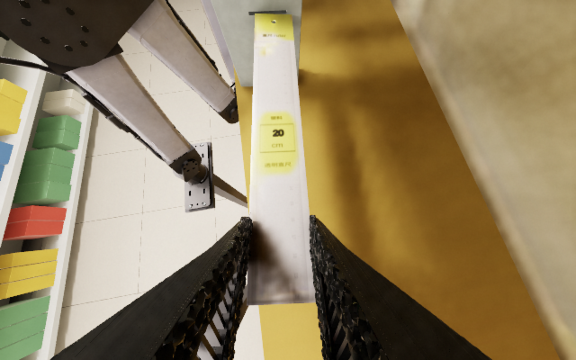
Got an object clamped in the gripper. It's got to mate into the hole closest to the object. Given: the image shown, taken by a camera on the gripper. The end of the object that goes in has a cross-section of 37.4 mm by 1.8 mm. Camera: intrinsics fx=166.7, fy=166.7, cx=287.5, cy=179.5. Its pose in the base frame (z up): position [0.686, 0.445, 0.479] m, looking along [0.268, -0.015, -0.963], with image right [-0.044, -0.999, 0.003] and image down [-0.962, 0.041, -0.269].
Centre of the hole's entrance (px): [267, 12]
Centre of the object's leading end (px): [273, 14]
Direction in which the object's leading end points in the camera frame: [-0.05, -0.94, 0.33]
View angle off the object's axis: 26°
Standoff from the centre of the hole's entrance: 2.7 mm
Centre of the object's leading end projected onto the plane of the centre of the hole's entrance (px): [273, 12]
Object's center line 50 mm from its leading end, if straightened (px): [274, 51]
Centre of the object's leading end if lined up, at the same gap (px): [267, 14]
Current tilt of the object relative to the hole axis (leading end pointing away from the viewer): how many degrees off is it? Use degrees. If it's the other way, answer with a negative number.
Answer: 4
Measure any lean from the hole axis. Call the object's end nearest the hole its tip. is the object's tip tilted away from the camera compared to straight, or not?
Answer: yes
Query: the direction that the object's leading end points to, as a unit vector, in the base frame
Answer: [1.00, 0.00, -0.06]
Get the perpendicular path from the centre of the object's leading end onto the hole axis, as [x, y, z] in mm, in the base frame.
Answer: [0.0, 5.9, 0.3]
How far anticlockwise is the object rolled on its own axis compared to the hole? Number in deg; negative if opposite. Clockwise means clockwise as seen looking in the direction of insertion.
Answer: -3
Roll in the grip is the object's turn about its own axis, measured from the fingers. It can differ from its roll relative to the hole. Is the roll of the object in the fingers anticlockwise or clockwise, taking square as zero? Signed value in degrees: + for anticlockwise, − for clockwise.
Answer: -1
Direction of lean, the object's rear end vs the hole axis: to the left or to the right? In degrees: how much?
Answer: 0°
